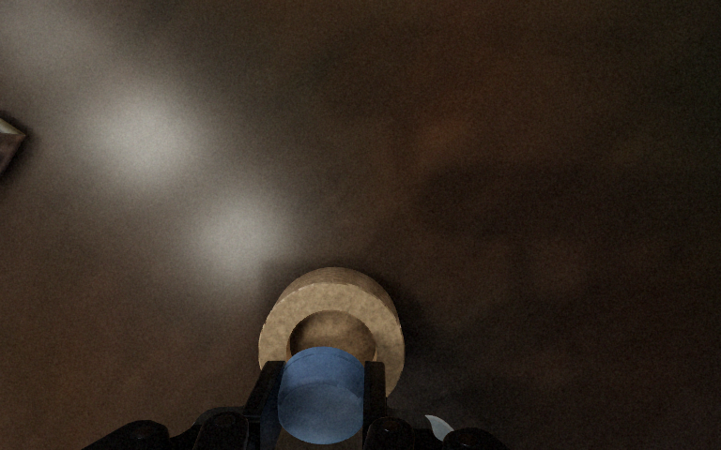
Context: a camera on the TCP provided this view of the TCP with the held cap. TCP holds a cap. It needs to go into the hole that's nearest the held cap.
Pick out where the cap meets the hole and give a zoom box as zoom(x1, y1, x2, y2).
zoom(220, 240, 420, 440)
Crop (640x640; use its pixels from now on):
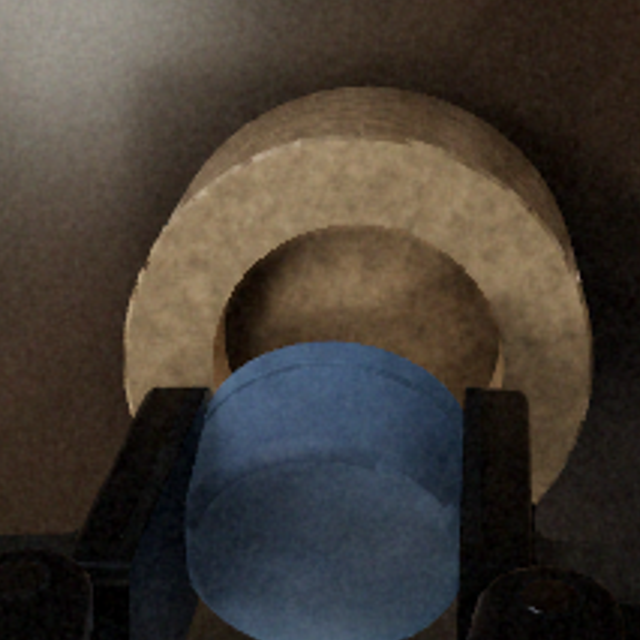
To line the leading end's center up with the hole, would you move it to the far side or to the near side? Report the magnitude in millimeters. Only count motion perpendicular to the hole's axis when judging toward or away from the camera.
1.9 mm to the near side
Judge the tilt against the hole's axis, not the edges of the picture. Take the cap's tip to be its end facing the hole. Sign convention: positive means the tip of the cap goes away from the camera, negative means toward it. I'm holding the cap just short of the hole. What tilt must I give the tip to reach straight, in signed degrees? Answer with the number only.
17
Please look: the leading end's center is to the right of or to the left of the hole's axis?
Left
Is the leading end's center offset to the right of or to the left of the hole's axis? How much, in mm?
1.0 mm left
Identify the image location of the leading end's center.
(336, 446)
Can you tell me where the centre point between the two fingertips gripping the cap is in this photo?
(337, 469)
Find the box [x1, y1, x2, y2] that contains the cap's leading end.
[200, 338, 473, 546]
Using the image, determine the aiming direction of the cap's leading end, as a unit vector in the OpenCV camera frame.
[0.02, -0.42, 0.91]
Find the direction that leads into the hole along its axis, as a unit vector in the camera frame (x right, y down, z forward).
[0.00, -0.14, 0.99]
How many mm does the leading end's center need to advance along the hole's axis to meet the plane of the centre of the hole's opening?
18.0 mm
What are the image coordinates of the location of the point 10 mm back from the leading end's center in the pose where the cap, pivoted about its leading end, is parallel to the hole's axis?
(329, 492)
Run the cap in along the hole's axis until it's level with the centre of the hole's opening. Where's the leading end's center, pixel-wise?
(347, 377)
